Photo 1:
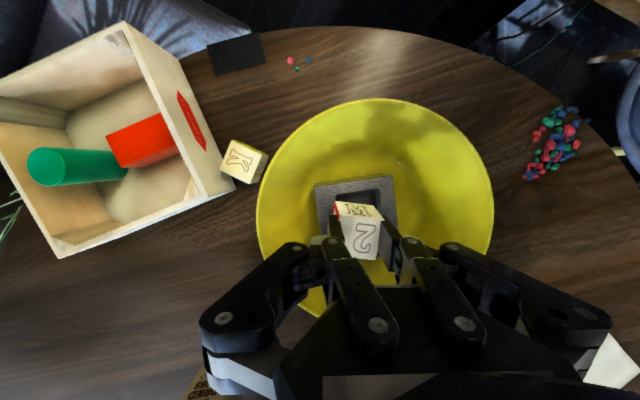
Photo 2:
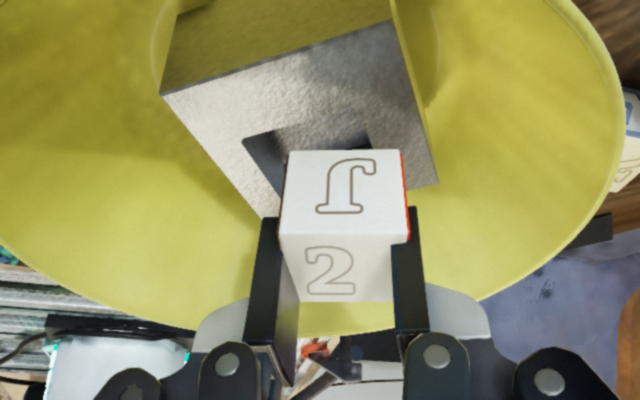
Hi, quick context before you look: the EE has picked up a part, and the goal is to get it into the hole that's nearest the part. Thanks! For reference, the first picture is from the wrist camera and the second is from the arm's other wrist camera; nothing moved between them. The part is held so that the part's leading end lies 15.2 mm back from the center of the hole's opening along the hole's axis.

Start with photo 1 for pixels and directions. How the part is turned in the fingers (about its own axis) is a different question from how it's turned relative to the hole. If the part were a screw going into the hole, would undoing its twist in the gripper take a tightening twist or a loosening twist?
It would take a loosening twist of 7 degrees.
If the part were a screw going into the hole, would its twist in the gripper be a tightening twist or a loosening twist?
It would be a tightening twist of 7 degrees.
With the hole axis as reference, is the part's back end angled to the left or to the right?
right
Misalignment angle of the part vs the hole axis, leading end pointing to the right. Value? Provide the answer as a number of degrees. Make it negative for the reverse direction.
-3
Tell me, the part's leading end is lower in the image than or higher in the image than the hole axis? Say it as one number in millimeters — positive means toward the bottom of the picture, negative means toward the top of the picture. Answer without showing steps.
3.8
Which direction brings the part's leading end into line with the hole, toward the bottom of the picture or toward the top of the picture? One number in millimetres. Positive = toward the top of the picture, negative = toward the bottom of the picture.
3.8
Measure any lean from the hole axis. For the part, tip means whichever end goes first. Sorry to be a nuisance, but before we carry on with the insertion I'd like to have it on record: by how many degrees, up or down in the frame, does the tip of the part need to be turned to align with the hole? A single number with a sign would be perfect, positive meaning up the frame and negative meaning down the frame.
-8°
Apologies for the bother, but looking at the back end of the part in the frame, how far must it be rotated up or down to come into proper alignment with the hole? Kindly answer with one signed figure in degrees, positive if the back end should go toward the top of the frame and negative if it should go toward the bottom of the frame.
+8°
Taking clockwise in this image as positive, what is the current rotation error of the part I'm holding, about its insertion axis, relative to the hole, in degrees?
+16°
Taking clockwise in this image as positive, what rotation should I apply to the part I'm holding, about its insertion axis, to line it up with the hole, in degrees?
-16°
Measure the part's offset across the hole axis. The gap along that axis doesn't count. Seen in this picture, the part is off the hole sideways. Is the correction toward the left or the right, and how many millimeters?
Toward the right, 9.0 mm
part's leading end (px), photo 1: [351, 220]
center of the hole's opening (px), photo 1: [359, 212]
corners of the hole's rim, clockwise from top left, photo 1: [334, 194], [379, 188], [384, 229], [340, 235]
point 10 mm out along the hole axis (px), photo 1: [361, 214]
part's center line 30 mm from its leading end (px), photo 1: [358, 237]
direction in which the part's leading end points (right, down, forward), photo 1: [-0.04, -0.28, 0.96]
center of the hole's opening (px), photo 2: [316, 160]
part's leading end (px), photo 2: [344, 187]
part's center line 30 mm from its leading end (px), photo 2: [343, 270]
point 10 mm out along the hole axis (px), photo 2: [316, 185]
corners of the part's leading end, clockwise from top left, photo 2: [286, 149], [401, 147], [396, 220], [296, 221]
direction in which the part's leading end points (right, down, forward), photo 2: [0.05, -0.72, 0.69]
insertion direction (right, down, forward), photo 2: [-0.02, -0.80, 0.60]
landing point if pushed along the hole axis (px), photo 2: [342, 148]
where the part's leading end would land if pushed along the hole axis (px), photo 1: [348, 216]
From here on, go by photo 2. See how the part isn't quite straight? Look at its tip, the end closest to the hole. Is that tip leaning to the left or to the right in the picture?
Right
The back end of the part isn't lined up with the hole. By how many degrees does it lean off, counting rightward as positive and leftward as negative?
-4°
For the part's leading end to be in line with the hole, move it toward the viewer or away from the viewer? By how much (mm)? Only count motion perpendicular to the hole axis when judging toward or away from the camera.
away, 5.2 mm
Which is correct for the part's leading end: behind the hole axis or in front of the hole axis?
in front
